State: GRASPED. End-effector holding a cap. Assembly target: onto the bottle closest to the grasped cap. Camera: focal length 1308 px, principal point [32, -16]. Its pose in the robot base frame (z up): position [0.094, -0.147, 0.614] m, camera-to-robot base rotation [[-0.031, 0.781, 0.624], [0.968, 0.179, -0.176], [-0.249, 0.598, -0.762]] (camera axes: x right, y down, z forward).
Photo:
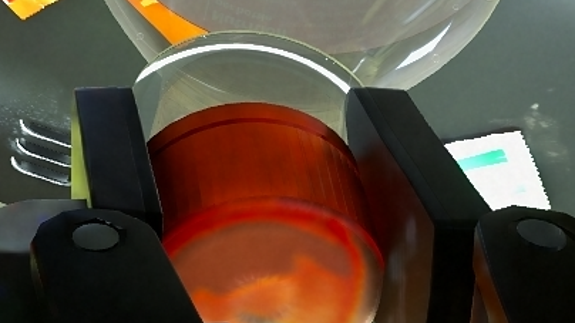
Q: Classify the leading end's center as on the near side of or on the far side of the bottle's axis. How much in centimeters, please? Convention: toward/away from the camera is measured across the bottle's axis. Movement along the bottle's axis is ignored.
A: Far side, 0.04 cm
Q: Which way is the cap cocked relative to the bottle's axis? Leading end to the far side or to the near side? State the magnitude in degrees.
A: Far side, 7 degrees
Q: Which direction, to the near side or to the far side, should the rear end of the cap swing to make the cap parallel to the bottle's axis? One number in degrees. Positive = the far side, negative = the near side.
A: 7
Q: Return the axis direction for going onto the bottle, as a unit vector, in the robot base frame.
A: [0.00, 0.00, -1.00]
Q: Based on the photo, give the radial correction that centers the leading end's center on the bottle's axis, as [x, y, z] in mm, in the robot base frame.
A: [-0.4, 0.1, 0.0]
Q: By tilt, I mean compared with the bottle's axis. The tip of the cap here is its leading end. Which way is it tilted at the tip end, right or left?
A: left
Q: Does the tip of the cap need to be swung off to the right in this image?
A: Yes.
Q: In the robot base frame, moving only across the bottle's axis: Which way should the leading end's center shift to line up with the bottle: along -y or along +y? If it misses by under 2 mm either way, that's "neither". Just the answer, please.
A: neither
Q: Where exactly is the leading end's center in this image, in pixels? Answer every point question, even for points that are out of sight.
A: [239, 198]
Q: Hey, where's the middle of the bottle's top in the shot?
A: [251, 137]
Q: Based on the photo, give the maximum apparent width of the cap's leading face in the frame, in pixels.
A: 241 px
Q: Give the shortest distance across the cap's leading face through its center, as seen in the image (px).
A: 181 px
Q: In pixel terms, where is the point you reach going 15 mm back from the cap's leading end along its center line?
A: [257, 286]
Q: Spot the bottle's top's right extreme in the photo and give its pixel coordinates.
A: [382, 163]
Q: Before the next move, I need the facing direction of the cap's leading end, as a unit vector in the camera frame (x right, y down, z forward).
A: [0.01, -0.53, 0.85]
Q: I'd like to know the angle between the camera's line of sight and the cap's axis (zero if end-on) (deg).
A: 42 degrees
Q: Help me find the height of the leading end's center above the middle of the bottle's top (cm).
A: 1.04 cm
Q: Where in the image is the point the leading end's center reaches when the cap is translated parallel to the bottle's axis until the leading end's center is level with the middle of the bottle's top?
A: [250, 139]
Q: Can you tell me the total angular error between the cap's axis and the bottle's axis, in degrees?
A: 15 degrees
